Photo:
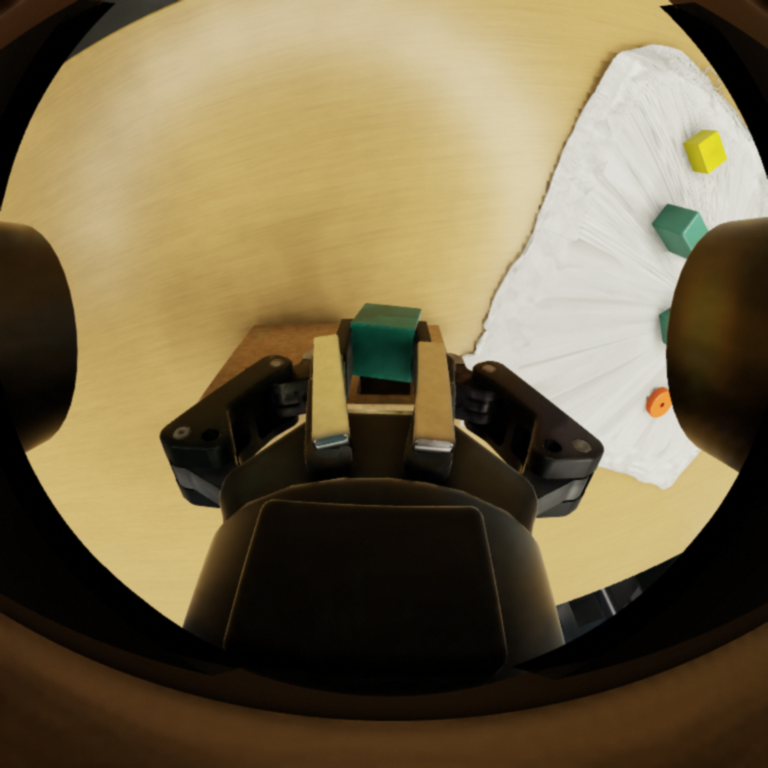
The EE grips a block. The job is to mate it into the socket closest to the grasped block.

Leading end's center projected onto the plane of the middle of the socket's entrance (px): (385, 393)
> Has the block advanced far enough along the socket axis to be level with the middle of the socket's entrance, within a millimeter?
No
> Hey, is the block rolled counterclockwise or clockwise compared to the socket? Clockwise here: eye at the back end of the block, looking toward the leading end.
Clockwise
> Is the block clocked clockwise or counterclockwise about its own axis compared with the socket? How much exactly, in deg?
11.6 degrees clockwise
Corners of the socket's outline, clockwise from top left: (359, 368), (411, 368), (414, 395), (356, 394)
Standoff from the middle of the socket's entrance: 16.4 mm
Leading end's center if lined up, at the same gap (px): (385, 354)
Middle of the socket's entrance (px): (385, 380)
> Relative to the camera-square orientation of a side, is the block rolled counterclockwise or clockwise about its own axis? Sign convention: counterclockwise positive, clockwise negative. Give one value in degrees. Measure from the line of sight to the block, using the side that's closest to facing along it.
-11.0
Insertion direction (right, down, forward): [-0.01, 0.86, 0.52]
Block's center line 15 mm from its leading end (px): (386, 338)
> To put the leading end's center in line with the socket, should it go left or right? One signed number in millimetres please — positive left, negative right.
0.3
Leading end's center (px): (386, 365)
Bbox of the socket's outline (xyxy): [356, 368, 414, 395]
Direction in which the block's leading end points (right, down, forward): [-0.02, 0.84, 0.53]
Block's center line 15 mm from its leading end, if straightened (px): (386, 338)
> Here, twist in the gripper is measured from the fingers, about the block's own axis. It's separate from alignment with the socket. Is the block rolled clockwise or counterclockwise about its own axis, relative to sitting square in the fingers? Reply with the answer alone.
Clockwise
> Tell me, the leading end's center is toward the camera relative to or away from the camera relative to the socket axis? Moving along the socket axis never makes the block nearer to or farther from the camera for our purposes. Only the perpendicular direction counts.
Toward
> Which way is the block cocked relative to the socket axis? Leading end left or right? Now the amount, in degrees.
0.9 degrees left
